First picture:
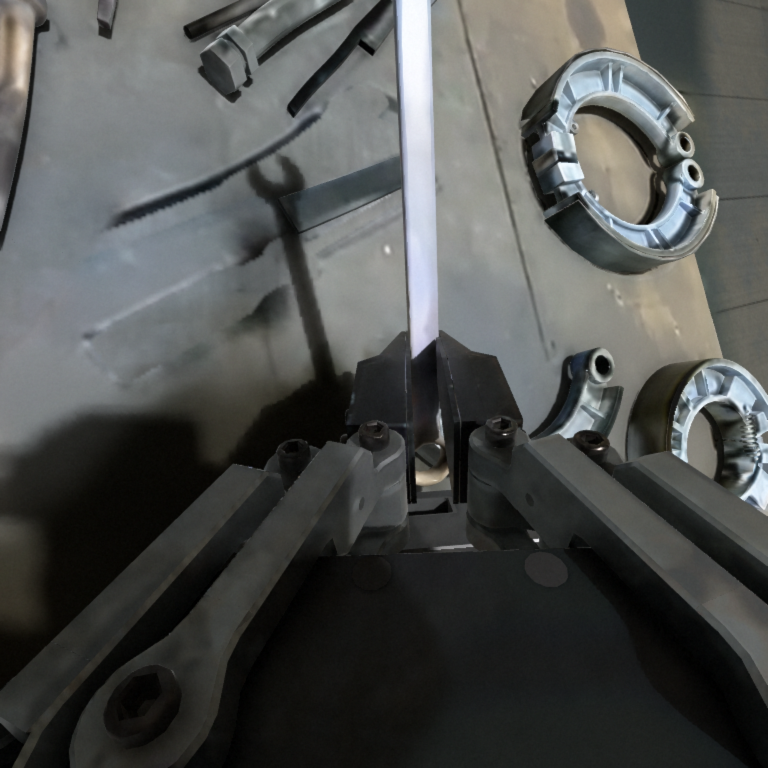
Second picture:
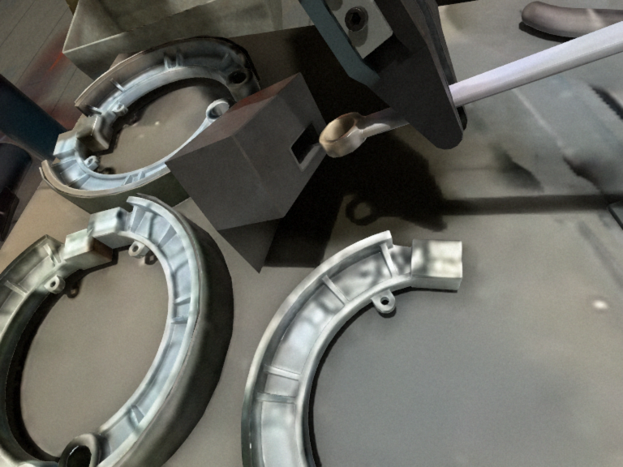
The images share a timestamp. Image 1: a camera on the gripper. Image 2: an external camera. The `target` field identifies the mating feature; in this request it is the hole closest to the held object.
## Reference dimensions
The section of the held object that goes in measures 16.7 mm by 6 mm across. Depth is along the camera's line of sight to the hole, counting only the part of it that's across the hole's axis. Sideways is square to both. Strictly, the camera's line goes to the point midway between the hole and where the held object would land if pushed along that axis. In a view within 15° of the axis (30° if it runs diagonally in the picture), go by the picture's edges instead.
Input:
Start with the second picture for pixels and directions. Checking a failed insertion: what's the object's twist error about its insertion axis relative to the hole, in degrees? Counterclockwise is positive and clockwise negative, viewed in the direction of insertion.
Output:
11°

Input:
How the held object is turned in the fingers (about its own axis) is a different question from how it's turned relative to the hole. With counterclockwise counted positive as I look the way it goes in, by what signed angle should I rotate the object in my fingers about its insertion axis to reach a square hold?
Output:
-17°

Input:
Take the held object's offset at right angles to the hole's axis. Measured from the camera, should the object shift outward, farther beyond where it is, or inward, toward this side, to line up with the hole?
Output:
Outward

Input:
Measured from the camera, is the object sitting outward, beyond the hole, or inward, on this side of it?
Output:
Inward

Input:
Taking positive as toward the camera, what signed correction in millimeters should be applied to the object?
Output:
-2.5 mm
